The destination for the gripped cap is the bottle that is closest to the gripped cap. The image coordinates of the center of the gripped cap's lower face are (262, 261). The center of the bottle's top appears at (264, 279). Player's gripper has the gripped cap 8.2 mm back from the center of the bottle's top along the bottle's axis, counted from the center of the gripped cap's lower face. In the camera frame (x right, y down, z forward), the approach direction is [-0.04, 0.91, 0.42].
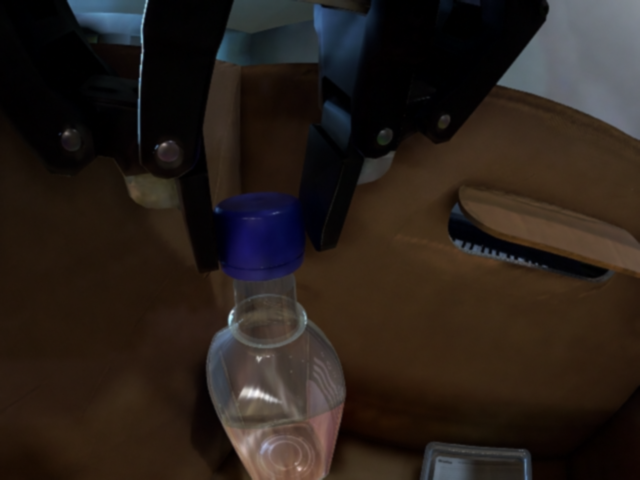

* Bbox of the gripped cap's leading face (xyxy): [220, 244, 304, 283]
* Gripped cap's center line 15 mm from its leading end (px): (258, 220)
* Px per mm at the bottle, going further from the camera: 1.5
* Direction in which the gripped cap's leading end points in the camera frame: [0.01, 0.92, 0.38]
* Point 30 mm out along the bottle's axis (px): (259, 200)
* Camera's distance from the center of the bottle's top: 10.3 cm
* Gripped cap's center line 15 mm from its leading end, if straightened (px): (260, 221)
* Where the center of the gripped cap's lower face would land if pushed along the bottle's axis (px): (263, 280)
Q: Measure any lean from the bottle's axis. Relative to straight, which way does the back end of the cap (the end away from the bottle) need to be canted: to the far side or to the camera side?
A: Camera side
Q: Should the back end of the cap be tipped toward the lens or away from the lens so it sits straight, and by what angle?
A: Toward the lens, 3°
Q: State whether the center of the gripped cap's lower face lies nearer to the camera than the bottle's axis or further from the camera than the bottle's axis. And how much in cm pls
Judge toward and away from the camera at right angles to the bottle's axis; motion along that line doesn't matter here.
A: 0.1 cm nearer
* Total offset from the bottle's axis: 0.1 cm
